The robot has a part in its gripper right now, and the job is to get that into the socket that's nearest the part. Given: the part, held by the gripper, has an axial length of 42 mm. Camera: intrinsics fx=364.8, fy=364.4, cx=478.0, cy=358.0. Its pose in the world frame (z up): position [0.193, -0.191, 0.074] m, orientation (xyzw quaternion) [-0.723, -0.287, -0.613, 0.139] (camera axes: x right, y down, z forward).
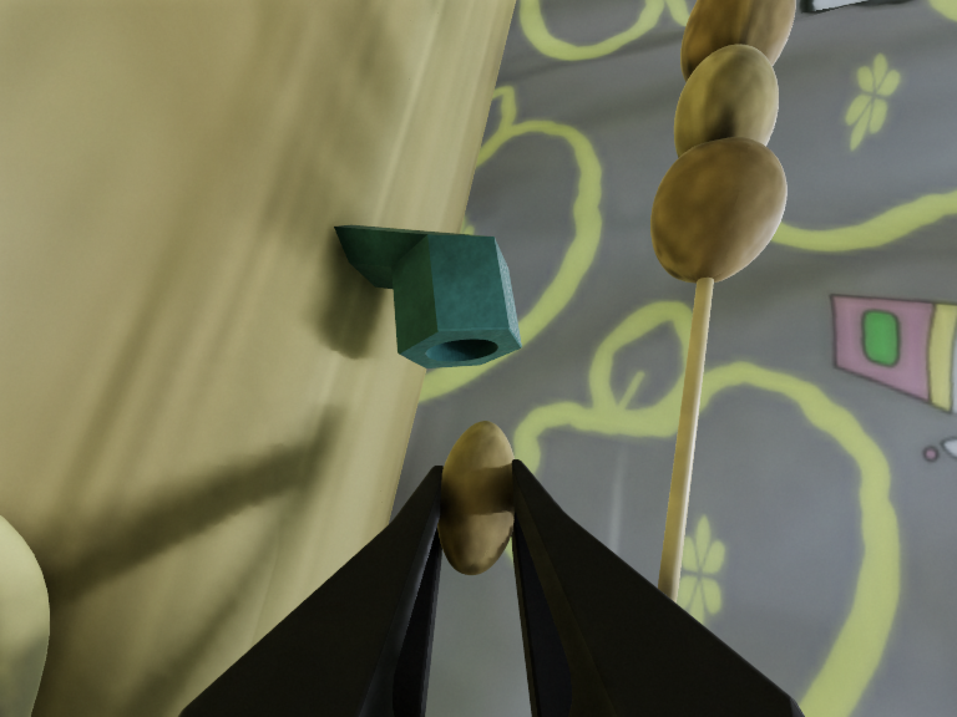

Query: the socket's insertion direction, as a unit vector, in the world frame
[-0.33, 0.88, -0.33]

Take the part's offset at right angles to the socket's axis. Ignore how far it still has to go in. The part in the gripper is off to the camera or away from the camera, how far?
Away from the camera, 4.9 mm.

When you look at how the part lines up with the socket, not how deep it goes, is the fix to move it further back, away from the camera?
No

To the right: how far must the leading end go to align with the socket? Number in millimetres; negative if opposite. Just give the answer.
-4.8

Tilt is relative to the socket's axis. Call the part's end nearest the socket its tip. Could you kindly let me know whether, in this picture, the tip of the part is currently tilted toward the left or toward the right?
The tip is tilted toward the right.

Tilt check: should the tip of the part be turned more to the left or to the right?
left

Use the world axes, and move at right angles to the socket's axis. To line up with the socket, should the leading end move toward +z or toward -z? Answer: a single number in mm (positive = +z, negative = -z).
-3.8

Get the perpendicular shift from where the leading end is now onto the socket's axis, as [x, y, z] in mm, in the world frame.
[-4.8, -3.2, -3.8]

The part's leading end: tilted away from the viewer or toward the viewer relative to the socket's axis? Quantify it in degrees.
away, 13°

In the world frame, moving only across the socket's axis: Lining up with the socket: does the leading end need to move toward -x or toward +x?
-x
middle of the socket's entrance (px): (462, 351)
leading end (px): (487, 421)
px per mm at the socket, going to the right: 3.1
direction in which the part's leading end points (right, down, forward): [0.12, -0.87, 0.48]
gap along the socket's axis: 22.9 mm
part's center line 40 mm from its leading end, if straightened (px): (506, 561)
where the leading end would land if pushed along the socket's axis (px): (477, 353)
